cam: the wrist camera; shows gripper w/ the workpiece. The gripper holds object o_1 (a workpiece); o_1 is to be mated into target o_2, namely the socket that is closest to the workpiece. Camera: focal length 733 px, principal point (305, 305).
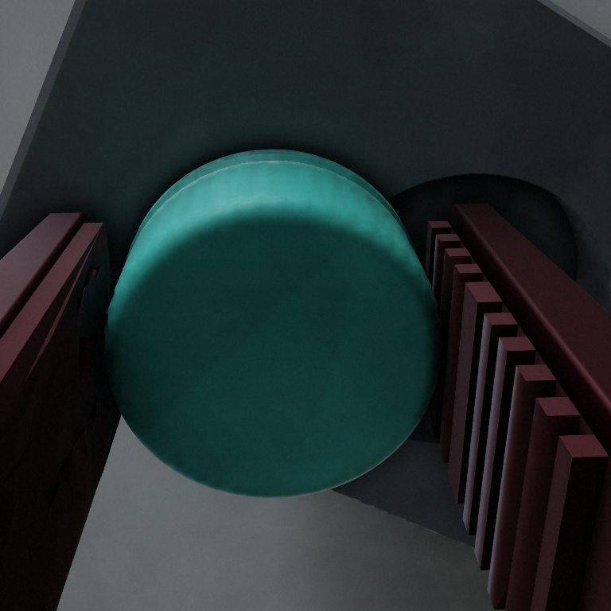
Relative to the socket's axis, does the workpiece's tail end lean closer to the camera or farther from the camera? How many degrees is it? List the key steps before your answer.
If it were straight, the workpiece would be seen about 24° from end-on
It's seen about 23° from end-on
Its tail end leans 24 - 23 = 1° closer to the camera, so its leading end points farther from the camera
=> Closer, 1 deg
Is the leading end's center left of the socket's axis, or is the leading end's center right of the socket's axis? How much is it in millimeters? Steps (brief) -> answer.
Leading end at (273, 294), socket at (461, 320)
Gap along the axis ≈ 0.8 mm
Pushed straight in, it lands at (273, 291)
Its miss has a component of 173.3 px left
Scale that way ≈ 8.57 px/mm
Offset = 173.3 / 8.57 = 20.2 mm
=> Left, 20.2 mm
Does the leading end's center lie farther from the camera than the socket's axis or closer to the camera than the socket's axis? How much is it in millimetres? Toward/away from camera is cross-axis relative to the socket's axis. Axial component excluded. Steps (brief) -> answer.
Leading end at (273, 294), socket at (461, 320)
Gap along the axis ≈ 0.8 mm
Pushed straight in, it lands at (273, 291)
Its miss has a component of 78.2 px closer to the camera
Scale that way ≈ 7.67 px/mm
Offset = 78.2 / 7.67 = 10.2 mm
=> Closer, 10.2 mm
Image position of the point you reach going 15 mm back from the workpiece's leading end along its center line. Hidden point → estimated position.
(275, 356)
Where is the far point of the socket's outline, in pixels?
(487, 437)
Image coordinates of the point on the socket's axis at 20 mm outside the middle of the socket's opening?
(511, 414)
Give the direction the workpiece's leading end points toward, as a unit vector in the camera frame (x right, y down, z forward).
[-0.05, -0.41, 0.91]
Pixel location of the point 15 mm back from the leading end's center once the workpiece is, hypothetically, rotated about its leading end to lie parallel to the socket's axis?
(273, 358)
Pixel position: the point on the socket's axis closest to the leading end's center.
(463, 323)
